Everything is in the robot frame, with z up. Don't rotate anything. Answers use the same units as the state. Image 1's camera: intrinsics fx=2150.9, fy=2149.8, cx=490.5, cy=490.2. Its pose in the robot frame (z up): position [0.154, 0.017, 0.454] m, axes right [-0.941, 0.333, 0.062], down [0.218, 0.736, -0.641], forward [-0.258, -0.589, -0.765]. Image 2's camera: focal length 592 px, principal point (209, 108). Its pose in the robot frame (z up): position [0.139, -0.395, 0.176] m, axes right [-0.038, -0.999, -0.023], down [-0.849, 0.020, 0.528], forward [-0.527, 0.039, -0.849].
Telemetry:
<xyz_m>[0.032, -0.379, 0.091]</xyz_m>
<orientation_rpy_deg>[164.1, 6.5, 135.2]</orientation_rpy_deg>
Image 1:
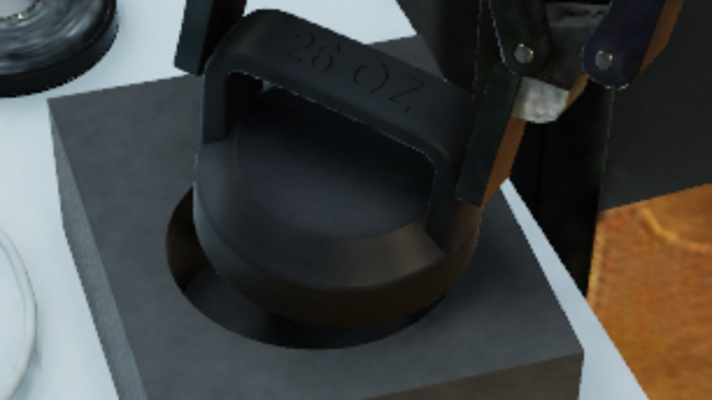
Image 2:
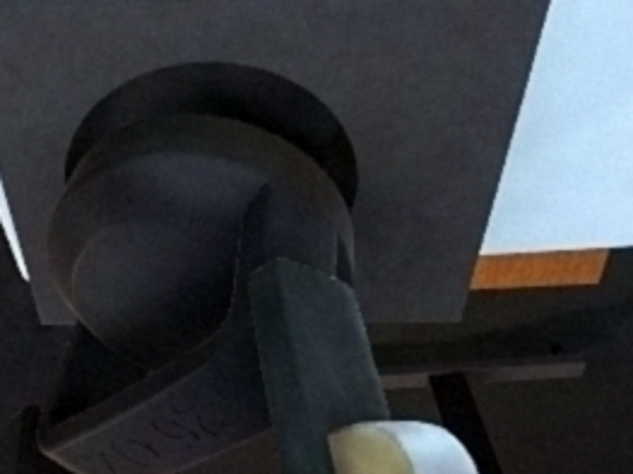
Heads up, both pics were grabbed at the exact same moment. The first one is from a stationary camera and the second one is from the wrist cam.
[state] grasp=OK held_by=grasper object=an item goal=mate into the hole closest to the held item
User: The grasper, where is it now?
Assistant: [0.032, -0.379, 0.091]
